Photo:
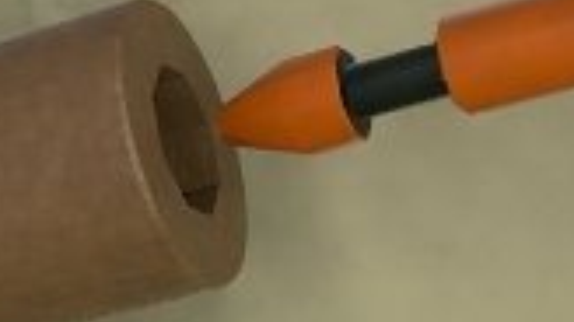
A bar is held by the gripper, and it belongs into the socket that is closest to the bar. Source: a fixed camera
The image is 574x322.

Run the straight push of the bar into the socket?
Yes. It's lined up and straight, so push it straight in.
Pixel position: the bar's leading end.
[222, 127]
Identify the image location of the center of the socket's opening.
[187, 139]
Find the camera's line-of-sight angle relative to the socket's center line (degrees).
71
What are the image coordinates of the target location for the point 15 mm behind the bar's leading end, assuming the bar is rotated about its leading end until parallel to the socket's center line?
[364, 85]
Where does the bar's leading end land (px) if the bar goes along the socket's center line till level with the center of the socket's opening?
[187, 137]
